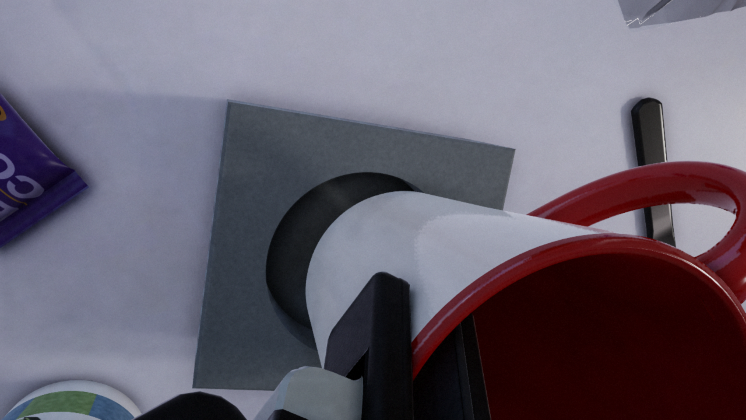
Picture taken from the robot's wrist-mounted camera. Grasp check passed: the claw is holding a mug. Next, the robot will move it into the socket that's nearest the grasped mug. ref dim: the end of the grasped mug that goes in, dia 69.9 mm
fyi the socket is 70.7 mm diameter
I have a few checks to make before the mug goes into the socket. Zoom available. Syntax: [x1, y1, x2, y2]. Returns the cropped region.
[120, 0, 540, 420]
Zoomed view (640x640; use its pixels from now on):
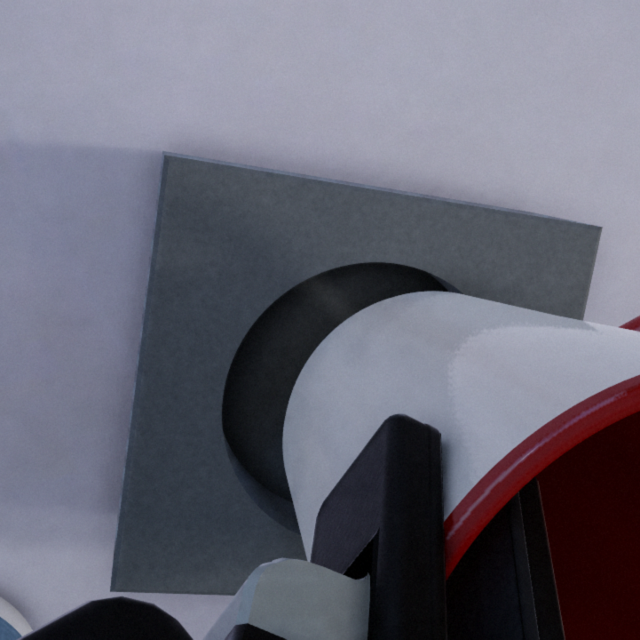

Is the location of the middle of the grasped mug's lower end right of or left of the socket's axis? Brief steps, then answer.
Leading end at [419, 427], socket at [371, 408]
Gap along the axis ≈ 6.1 mm
Pushed straight in, it lands at [412, 419]
Its miss has a component of 41.4 px right
Scale that way ≈ 4.01 px/mm
Offset = 41.4 / 4.01 = 10.3 mm
Final answer: right

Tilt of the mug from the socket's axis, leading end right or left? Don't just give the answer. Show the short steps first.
Leading end at [419, 427]
50 mm back along its center line: [506, 512]
If it were straight, that would be at [497, 514]
The difference has a component of 9.6 px right
At about 5.13 px/mm, that's 9.6 / 5.13 = 1.9 mm
Its rear end leans asin(1.9 / 50) = 2° that way, so its leading end points left
Final answer: left

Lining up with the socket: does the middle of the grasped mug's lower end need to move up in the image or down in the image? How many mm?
3.6 mm up
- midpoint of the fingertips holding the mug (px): [423, 491]
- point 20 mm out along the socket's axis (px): [392, 435]
